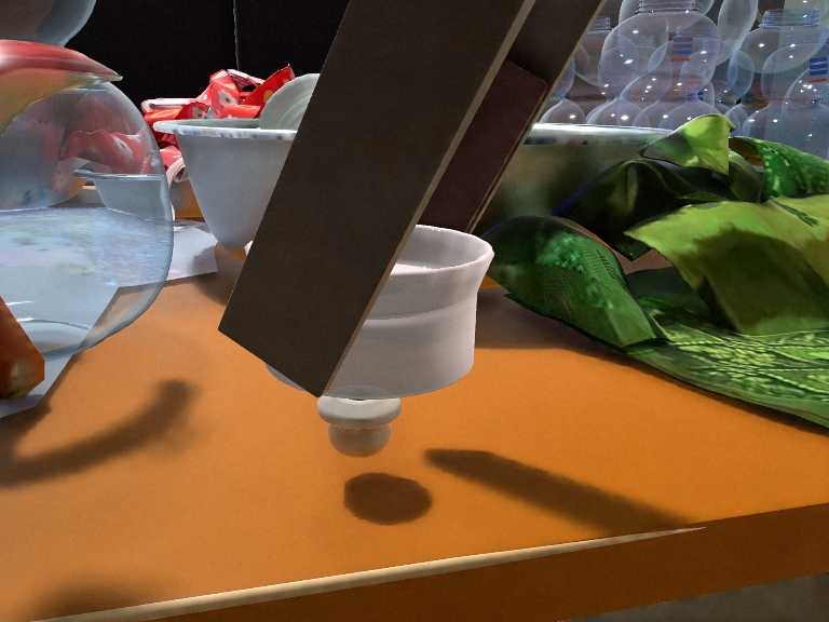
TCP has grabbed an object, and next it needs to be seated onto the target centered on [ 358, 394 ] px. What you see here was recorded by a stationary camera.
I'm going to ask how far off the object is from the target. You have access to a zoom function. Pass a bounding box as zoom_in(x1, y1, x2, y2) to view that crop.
zoom_in(190, 220, 550, 580)
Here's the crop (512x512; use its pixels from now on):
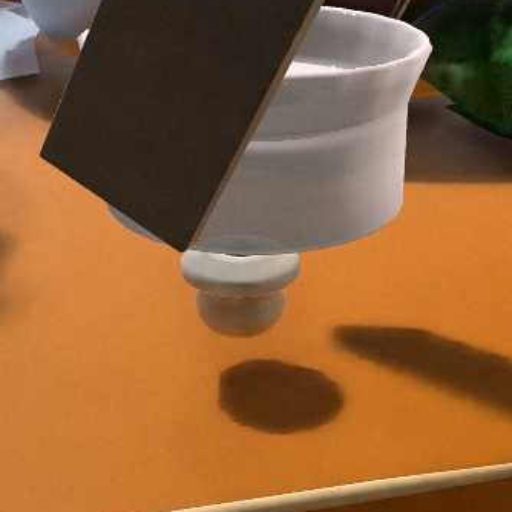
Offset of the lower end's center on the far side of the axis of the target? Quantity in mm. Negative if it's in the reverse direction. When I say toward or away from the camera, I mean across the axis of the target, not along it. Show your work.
Lower end at (255, 194), target at (239, 248)
Gap along the axis ≈ 7.8 mm
Pushed straight on, it lands at (255, 245)
Its miss has a component of 2.2 px further from the camera
Scale that way ≈ 2.75 px/mm
Offset = 2.2 / 2.75 = 0.8 mm
So: 0.8
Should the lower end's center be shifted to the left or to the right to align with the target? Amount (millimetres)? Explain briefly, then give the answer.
Lower end at (255, 194), target at (239, 248)
Gap along the axis ≈ 7.8 mm
Pushed straight on, it lands at (255, 245)
Its miss has a component of 16.5 px to the right
Scale that way ≈ 6.97 px/mm
Offset = 16.5 / 6.97 = 2.4 mm
So: 2.4 mm left
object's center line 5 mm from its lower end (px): (255, 161)
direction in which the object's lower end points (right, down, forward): [-0.02, 0.95, 0.30]
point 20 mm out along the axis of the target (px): (238, 113)
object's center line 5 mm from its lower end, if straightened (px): (255, 160)
